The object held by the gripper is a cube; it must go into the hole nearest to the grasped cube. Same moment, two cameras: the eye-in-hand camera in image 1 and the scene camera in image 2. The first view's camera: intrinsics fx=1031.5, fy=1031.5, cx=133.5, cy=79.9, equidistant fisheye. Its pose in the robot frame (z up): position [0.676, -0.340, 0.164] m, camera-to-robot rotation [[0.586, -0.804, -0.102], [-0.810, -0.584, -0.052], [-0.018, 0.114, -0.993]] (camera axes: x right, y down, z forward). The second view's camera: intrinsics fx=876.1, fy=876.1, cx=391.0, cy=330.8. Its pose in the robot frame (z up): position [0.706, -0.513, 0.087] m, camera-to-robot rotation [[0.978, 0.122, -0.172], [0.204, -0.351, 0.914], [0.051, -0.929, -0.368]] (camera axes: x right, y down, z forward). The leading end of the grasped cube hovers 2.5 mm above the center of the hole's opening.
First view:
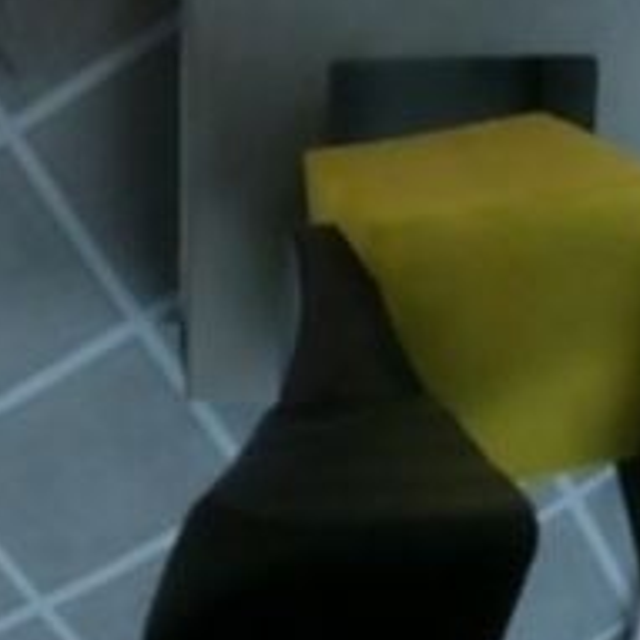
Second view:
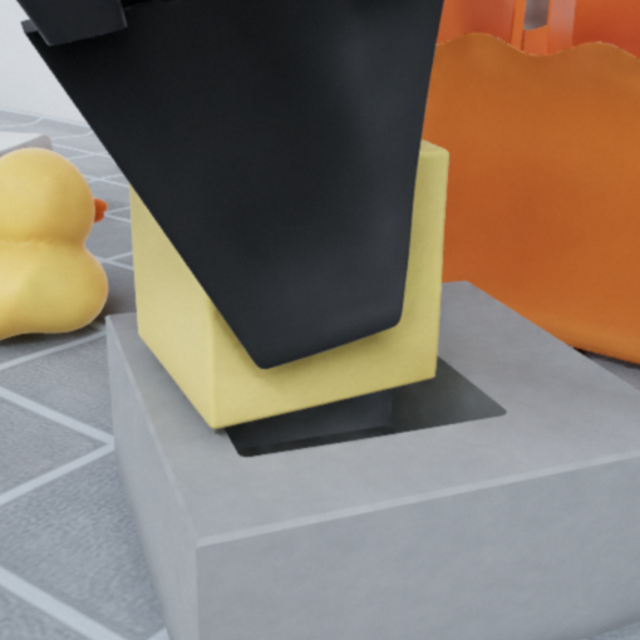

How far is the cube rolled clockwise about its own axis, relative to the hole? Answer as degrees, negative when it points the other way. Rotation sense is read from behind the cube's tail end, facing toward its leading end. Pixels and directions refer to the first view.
-7
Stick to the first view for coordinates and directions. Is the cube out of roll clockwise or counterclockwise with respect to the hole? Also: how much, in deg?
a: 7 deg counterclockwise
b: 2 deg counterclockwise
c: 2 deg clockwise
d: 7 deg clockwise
a
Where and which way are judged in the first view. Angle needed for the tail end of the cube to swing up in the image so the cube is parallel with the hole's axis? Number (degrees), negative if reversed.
+1
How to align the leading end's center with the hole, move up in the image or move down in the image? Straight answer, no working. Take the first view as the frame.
Up
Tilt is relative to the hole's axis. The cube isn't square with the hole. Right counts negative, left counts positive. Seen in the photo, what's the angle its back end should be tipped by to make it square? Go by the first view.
2°
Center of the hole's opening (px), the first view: (462, 199)
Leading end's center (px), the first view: (433, 254)
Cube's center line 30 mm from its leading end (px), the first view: (511, 334)
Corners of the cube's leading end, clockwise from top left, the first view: (301, 144), (543, 111), (547, 350), (320, 390)
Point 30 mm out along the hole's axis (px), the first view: (539, 259)
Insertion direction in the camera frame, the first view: [0.02, -0.11, 0.99]
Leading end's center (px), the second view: (282, 357)
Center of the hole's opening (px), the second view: (334, 377)
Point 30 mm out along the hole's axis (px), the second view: (339, 186)
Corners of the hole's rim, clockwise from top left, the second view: (178, 345), (398, 321), (510, 414), (241, 459)
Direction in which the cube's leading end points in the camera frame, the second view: [-0.04, 0.91, 0.40]
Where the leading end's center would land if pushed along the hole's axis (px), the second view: (282, 372)
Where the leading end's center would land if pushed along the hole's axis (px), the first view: (428, 249)
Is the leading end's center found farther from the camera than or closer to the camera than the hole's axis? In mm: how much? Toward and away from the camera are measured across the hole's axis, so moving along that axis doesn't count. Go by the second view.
Farther, 1.9 mm
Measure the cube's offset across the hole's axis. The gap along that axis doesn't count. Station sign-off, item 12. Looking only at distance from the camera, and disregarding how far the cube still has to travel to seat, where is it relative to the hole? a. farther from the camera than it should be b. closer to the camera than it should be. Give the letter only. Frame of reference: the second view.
a
